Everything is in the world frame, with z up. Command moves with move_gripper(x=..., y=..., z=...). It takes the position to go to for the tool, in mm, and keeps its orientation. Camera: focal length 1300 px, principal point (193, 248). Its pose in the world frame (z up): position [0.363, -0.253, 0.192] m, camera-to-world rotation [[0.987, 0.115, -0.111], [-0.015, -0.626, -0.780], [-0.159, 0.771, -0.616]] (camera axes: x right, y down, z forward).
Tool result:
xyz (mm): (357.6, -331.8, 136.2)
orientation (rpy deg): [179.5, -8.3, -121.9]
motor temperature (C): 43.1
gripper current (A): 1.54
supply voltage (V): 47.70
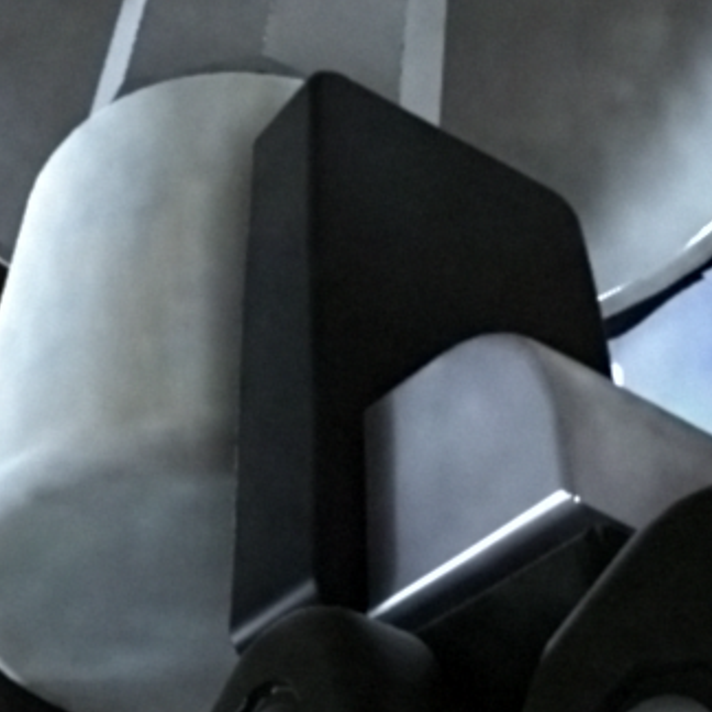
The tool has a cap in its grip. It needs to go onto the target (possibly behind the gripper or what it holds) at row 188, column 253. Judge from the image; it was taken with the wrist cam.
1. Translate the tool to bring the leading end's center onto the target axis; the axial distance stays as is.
move_gripper(x=357.5, y=-331.0, z=136.2)
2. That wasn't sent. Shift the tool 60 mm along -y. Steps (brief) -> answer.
Now at (357.6, -331.8, 136.2)
Move by (0.0, -60.0, 0.0)
x: 357.6 + 0.0 = 357.6
y: -331.8 - 60.0 = -391.8
z: 136.2 + 0.0 = 136.2
Final answer: move_gripper(x=357.6, y=-391.8, z=136.2)
